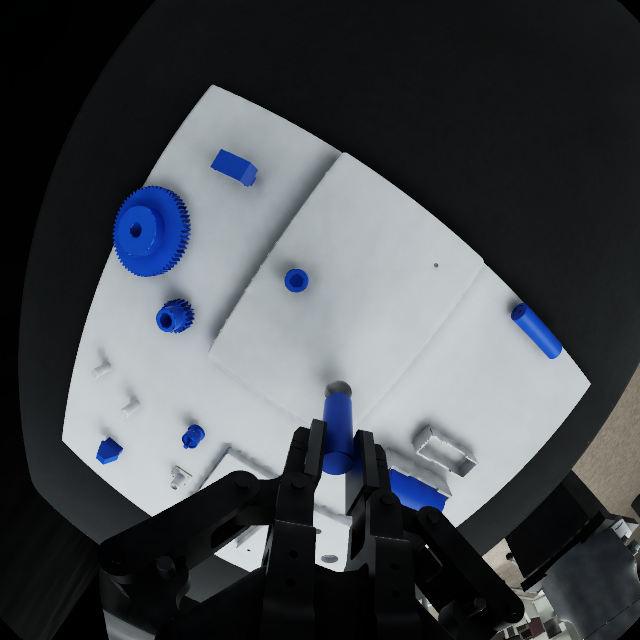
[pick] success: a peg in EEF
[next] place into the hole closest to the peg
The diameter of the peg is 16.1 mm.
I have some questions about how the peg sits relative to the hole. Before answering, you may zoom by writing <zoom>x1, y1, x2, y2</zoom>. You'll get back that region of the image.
<zoom>290, 370, 410, 490</zoom>
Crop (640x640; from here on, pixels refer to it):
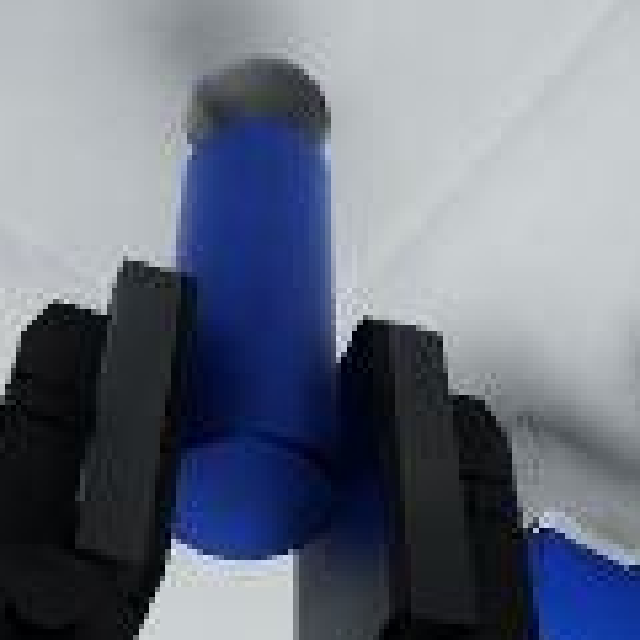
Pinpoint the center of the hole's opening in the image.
(256, 122)
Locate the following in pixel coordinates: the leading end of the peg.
(256, 178)
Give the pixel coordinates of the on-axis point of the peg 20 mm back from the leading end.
(252, 292)
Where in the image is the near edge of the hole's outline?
(257, 56)
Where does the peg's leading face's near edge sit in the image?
(257, 116)
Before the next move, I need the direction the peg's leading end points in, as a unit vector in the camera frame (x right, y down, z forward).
[0.07, -0.32, 0.95]
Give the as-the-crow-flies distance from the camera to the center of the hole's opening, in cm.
18.8 cm
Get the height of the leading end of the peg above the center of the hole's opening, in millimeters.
13.5
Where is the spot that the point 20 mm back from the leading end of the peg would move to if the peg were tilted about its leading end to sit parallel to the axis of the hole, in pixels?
(254, 274)
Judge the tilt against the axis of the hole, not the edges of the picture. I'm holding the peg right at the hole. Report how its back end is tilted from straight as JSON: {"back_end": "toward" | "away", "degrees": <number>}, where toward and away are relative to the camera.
{"back_end": "away", "degrees": 6}
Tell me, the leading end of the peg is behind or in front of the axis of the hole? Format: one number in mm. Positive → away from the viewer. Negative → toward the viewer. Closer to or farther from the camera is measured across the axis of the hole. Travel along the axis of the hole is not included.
+0.3
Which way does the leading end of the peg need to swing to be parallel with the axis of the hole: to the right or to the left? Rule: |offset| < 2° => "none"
none
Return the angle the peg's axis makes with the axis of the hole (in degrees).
6
